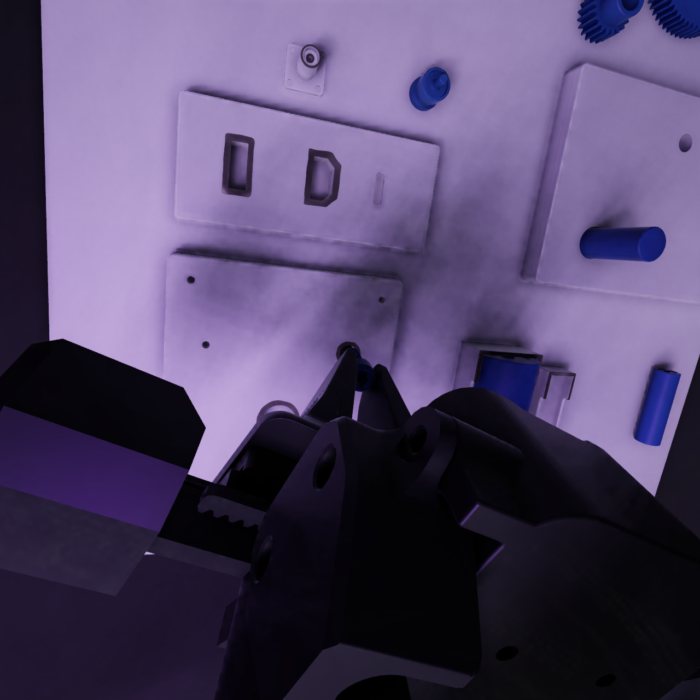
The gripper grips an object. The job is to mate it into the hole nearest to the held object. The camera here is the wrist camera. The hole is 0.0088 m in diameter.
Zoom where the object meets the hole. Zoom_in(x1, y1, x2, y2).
zoom_in(300, 300, 400, 400)
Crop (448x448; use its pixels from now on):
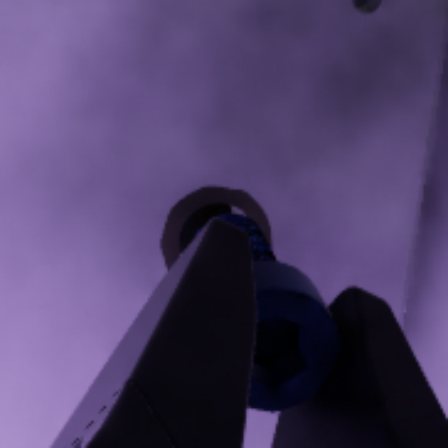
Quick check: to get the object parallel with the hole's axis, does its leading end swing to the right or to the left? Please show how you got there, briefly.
Leading end at (227, 247)
20 mm back along its center line: (255, 316)
If it were straight, that would be at (278, 299)
The difference has a component of 22.4 px to the left
At about 9.88 px/mm, that's 22.4 / 9.88 = 2.3 mm
Its back end leans asin(2.3 / 20) = 7° that way, so its leading end points to the right
=> Left
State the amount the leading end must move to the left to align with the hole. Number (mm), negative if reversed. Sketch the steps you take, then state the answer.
Leading end at (227, 247), hole at (216, 240)
Gap along the axis ≈ 10.0 mm
Pushed straight in, it lands at (205, 224)
Its miss has a component of 11.2 px to the left
Scale that way ≈ 8.64 px/mm
Offset = 11.2 / 8.64 = 1.3 mm
=> -1.3
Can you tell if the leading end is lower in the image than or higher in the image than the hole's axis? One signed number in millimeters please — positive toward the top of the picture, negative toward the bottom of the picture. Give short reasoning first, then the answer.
Leading end at (227, 247), hole at (216, 240)
Gap along the axis ≈ 10.0 mm
Pushed straight in, it lands at (205, 224)
Its miss has a component of 17.3 px toward the top of the picture
Scale that way ≈ 8.58 px/mm
Offset = 17.3 / 8.58 = 2.0 mm
=> 2.0
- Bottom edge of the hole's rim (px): (216, 278)
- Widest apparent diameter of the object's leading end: 76 px
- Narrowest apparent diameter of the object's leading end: 70 px
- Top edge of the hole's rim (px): (216, 202)
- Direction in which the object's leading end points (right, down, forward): [-0.13, -0.33, 0.94]
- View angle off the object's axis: 21°
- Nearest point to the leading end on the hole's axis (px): (239, 264)
